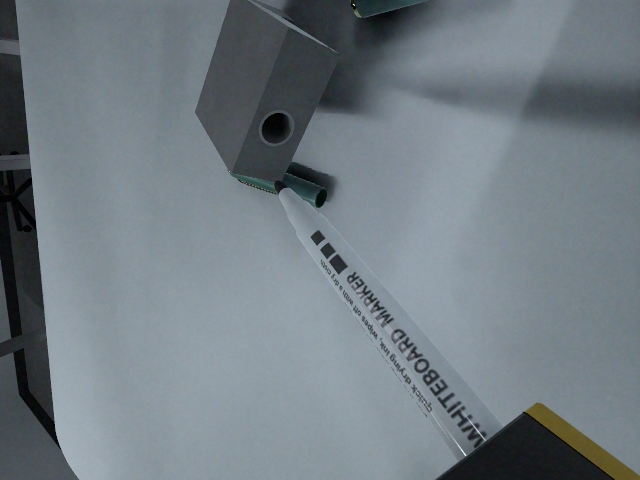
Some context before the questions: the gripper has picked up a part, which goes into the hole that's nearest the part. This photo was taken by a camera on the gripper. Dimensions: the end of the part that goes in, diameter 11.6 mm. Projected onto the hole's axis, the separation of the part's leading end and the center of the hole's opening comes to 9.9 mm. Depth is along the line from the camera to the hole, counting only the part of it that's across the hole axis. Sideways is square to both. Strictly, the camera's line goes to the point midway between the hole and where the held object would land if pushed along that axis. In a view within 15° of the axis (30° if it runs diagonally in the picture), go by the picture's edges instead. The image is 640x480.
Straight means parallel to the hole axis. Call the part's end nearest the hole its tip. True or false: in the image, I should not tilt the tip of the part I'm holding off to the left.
True
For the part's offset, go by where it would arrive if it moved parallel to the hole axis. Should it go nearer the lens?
Yes
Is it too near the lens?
No
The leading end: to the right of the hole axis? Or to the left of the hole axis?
left
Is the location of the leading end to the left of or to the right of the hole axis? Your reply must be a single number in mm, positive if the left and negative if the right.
13
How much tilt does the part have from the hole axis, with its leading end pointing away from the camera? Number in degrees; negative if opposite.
-1
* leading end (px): [276, 181]
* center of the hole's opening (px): [276, 128]
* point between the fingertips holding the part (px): [517, 478]
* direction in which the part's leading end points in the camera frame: [-0.48, -0.61, 0.63]
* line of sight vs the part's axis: 40°
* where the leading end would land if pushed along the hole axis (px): [266, 169]
